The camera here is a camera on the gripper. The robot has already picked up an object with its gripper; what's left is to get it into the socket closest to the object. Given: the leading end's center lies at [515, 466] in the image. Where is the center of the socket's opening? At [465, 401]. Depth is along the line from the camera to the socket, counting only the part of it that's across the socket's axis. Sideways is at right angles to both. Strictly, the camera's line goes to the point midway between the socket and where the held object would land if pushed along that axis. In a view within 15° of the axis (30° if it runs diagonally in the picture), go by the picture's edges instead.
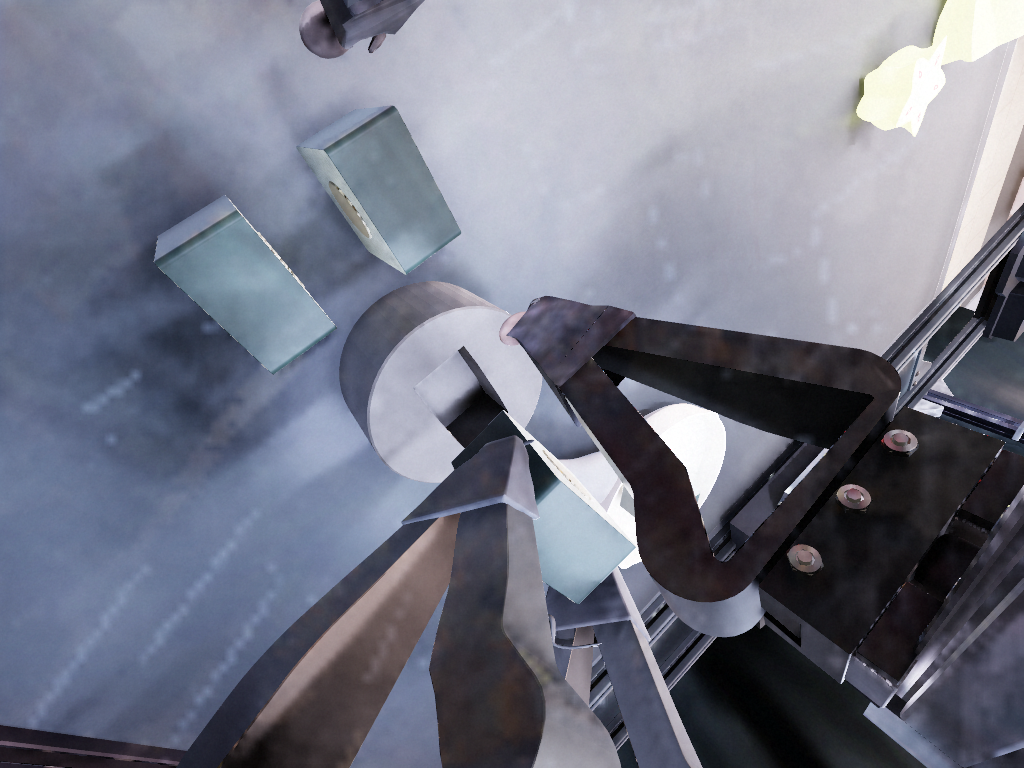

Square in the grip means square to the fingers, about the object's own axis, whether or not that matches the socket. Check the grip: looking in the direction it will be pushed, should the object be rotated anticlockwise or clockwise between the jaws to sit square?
It should be rotated clockwise between the jaws.

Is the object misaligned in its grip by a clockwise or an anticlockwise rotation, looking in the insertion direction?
Anticlockwise

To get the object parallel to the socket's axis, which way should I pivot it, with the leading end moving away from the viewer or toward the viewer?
toward

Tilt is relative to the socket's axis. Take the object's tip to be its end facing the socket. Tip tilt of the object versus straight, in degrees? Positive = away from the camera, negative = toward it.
+12°

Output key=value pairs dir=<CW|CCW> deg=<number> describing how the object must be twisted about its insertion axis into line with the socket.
dir=CW deg=10

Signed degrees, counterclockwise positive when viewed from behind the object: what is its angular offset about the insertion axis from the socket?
+10

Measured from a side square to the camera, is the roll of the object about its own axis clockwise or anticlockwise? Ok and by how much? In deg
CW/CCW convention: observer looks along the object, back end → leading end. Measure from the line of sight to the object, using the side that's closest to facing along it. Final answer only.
13 deg anticlockwise

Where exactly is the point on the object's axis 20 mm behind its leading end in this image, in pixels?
[541, 505]

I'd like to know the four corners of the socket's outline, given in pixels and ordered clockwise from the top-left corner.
[411, 388], [464, 344], [509, 411], [465, 451]

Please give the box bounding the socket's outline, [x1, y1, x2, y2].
[411, 344, 509, 451]

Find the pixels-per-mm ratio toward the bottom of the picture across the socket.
2.8

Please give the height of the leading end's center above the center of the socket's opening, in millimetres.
37

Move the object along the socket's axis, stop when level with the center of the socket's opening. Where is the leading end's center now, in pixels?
[459, 411]
